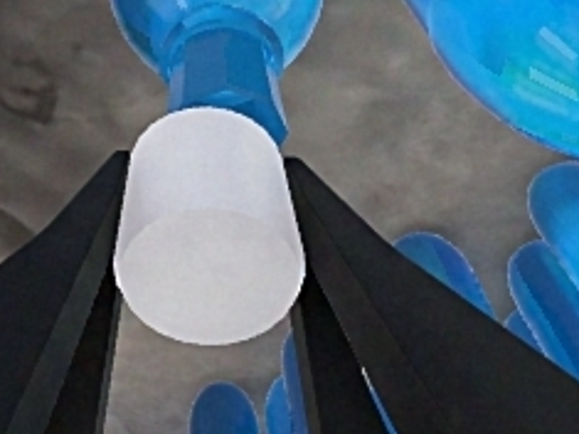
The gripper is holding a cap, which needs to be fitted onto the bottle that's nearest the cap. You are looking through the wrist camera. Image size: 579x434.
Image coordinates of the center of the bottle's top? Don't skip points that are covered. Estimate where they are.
(227, 133)

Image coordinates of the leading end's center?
(205, 173)

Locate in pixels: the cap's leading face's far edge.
(209, 233)

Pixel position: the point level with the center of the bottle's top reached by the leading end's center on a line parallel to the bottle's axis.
(204, 144)

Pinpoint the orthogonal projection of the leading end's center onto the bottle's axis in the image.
(229, 161)

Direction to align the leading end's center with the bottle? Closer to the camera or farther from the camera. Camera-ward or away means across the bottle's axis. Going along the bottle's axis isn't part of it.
Closer

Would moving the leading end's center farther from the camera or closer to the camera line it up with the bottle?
Closer

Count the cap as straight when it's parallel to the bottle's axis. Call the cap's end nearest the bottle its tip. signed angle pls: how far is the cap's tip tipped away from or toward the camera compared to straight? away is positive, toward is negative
+6°

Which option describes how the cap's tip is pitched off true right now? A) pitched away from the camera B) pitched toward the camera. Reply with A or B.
A

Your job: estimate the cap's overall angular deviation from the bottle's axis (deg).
6°
